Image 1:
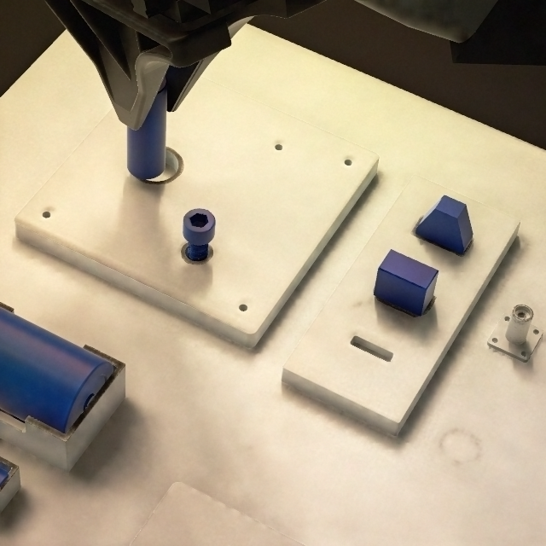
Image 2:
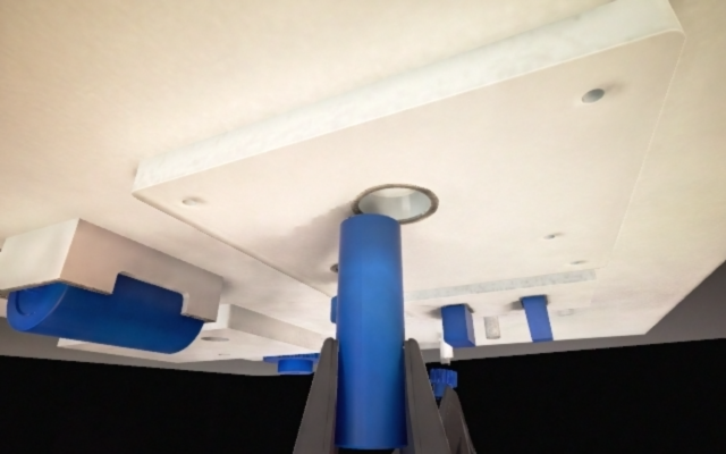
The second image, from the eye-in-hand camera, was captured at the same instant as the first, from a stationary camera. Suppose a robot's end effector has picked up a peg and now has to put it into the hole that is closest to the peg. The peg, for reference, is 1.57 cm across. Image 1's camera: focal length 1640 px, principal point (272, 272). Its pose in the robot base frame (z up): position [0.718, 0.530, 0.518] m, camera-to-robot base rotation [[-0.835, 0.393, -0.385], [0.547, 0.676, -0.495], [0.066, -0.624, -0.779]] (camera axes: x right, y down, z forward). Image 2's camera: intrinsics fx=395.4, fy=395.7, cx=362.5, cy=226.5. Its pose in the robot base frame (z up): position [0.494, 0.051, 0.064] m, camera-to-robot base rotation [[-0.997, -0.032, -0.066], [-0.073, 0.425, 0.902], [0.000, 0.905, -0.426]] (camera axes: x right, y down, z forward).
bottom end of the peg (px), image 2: (370, 226)
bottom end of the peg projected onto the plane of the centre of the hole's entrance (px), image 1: (146, 173)
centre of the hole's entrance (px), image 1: (156, 164)
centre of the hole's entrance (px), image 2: (394, 206)
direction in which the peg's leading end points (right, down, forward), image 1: [-0.07, 0.61, 0.79]
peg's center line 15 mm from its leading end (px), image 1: (146, 140)
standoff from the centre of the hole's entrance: 4.8 mm
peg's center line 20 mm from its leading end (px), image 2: (370, 303)
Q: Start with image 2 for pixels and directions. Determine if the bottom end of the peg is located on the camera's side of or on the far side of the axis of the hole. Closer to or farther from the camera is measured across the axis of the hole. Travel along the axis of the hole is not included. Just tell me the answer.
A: far side
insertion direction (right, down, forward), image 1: [-0.07, 0.62, 0.78]
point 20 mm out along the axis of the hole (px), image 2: (397, 281)
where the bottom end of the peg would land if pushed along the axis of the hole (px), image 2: (370, 209)
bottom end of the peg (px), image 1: (146, 165)
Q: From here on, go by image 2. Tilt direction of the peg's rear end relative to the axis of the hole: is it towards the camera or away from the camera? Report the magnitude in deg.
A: 1 degree away
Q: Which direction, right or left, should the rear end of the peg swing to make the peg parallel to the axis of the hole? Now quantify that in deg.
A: 0 degrees
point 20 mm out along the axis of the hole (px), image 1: (156, 131)
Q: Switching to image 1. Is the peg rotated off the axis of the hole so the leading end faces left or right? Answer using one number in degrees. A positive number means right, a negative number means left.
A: 0
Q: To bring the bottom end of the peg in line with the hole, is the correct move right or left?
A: right
